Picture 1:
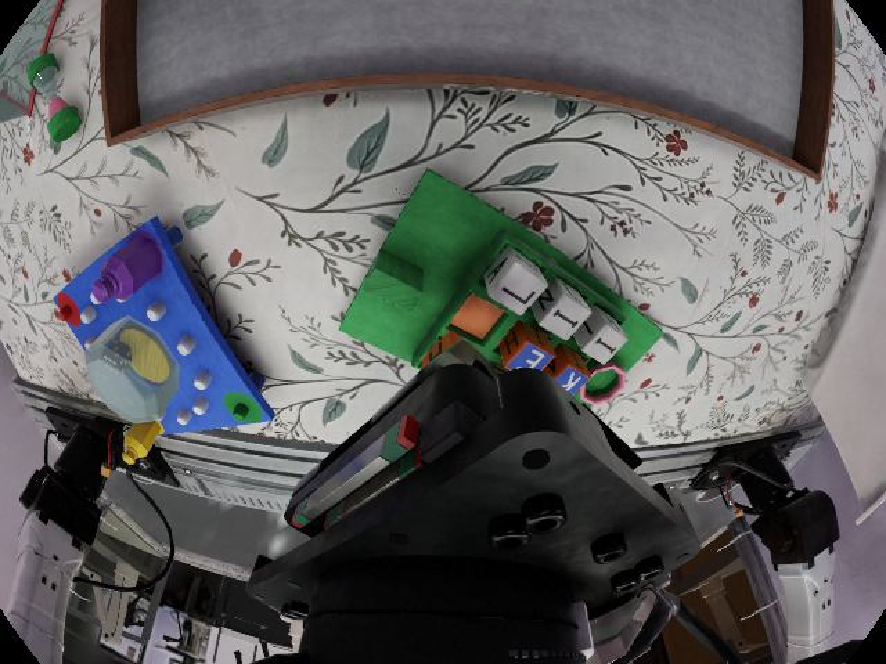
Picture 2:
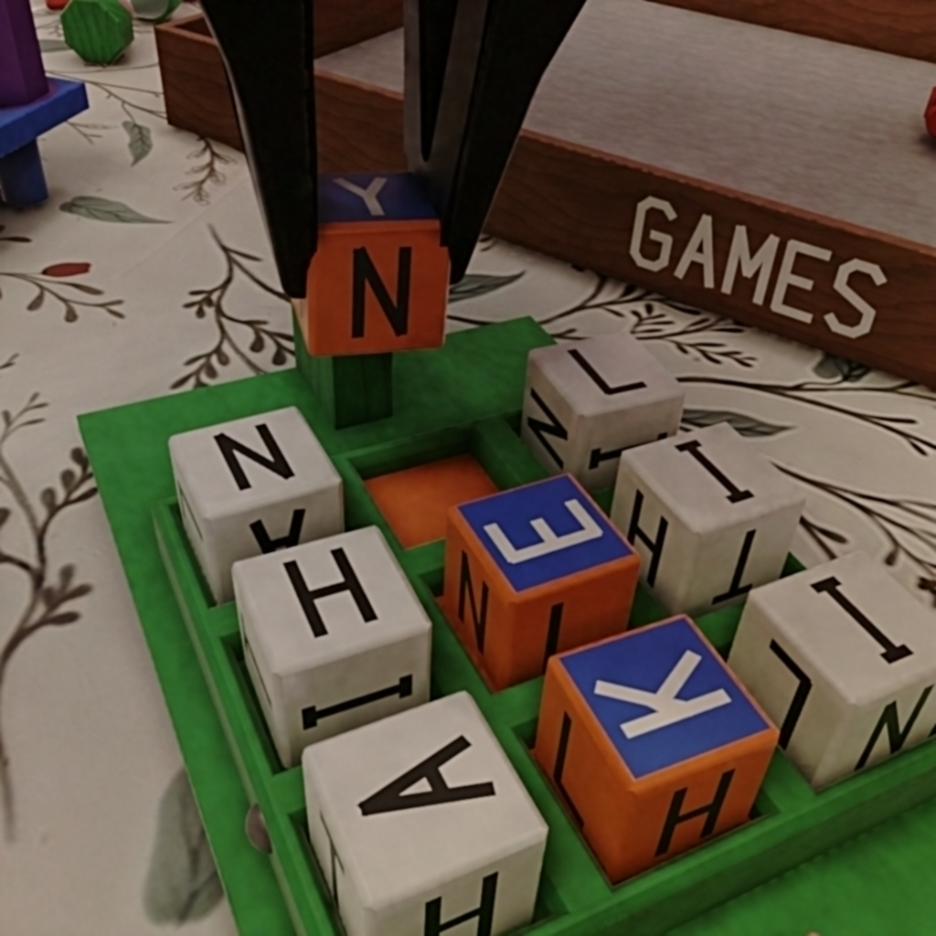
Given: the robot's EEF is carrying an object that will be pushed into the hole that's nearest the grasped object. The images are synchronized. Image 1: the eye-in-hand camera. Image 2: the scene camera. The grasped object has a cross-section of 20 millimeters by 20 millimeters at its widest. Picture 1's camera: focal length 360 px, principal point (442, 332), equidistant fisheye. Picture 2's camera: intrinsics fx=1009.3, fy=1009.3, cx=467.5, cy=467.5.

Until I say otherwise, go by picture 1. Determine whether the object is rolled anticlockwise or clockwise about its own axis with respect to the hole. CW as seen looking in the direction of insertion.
clockwise
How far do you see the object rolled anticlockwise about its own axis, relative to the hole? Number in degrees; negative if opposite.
-10.1
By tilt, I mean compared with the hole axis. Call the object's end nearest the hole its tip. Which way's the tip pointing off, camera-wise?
Away from the camera.
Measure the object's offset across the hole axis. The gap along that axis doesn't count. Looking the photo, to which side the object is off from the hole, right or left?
Left
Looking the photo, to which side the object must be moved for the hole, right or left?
Right
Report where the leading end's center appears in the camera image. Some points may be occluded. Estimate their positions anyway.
(452, 355)
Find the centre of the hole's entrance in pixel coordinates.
(477, 321)
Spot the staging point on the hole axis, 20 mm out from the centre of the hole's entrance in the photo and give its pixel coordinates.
(482, 344)
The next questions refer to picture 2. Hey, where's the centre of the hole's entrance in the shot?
(441, 482)
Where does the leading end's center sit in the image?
(364, 323)
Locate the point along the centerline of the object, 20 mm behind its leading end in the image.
(368, 196)
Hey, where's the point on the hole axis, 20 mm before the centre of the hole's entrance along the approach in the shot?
(445, 381)
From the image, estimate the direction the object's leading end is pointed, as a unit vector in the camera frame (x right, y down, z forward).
[-0.08, 0.81, 0.59]
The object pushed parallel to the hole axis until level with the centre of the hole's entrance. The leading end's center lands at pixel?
(367, 455)
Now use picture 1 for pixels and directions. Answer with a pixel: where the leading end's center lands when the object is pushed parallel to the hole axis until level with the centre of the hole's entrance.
(450, 323)
